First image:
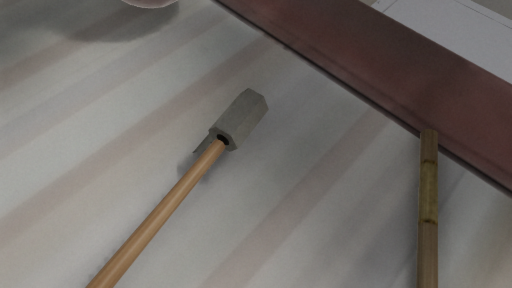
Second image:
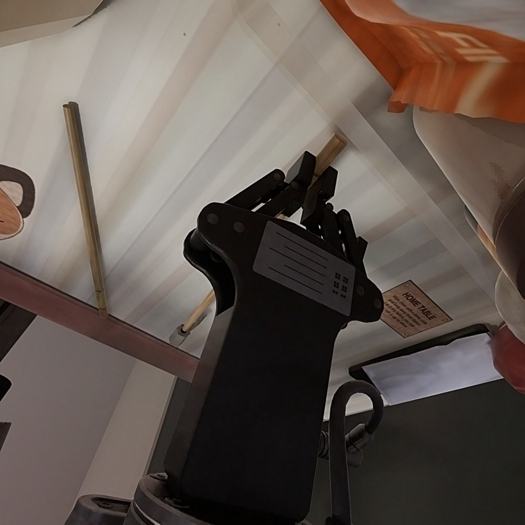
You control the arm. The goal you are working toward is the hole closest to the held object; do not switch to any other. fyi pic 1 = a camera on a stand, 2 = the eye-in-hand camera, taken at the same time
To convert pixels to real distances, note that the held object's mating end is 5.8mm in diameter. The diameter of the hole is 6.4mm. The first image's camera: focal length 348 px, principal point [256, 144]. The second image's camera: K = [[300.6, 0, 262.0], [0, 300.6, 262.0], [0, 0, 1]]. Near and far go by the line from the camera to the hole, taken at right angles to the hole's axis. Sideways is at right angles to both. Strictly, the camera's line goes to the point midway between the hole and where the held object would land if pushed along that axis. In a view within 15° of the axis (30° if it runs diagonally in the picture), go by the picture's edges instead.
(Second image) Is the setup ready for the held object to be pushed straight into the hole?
No. Tilt the held object's rear end 4 deg to the far side, pivoting on its leading end. Shift the held object 1.5 mm to the near side. Then slide it straight in.
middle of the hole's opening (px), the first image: [222, 139]
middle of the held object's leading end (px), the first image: [220, 143]
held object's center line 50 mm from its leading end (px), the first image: [138, 241]
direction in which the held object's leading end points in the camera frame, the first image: [0.51, -0.67, 0.54]
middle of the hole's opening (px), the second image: [183, 330]
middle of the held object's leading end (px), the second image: [184, 328]
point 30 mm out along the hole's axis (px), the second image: [194, 316]
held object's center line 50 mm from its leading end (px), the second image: [202, 307]
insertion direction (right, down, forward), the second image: [-0.52, 0.58, 0.63]
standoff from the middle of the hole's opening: 1.4 mm
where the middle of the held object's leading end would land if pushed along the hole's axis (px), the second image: [184, 329]
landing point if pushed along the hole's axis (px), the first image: [222, 141]
